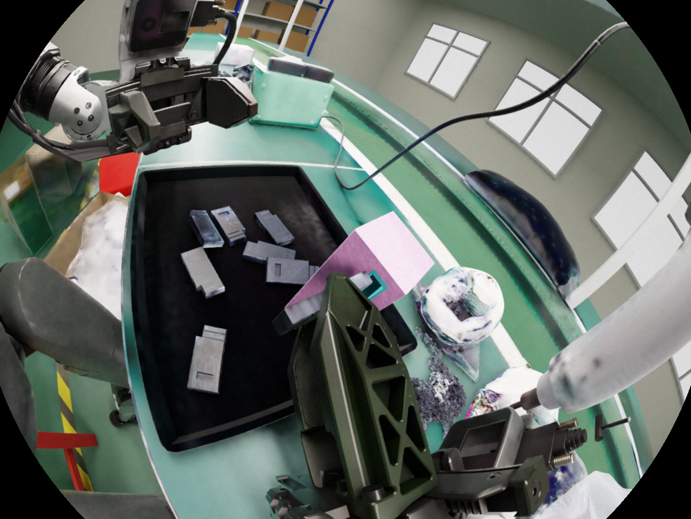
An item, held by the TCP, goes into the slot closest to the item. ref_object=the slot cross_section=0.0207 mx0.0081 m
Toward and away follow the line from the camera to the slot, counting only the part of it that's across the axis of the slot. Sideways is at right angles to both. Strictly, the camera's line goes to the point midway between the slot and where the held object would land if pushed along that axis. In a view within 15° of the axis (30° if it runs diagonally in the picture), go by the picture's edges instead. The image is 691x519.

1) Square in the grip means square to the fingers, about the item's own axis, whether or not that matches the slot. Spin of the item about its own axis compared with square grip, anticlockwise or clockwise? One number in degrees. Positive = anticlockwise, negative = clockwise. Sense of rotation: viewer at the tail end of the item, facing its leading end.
-5

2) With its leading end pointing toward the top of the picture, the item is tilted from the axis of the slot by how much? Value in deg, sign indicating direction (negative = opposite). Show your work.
Leading end at [357, 285]
30 mm back along its center line: [305, 312]
If it were straight, that would be at [310, 320]
The difference has a component of 9.6 px toward the top of the picture
At about 2.68 px/mm, that's 9.6 / 2.68 = 3.6 mm
Its tail end leans asin(3.6 / 30) = 7° that way, so its leading end points toward the bottom of the picture
Answer: -7

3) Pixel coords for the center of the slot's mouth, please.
[364, 290]

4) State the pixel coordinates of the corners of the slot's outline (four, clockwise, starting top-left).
[347, 293], [372, 273], [383, 288], [357, 306]

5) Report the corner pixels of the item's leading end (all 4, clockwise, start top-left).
[343, 288], [365, 270], [373, 282], [349, 299]

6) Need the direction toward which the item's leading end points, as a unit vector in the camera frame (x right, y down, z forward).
[0.68, -0.27, 0.69]

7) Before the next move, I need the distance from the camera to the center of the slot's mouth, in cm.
11.7 cm

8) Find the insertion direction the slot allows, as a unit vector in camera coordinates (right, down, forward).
[0.61, -0.37, 0.70]

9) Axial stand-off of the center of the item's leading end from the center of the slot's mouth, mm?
2.9 mm
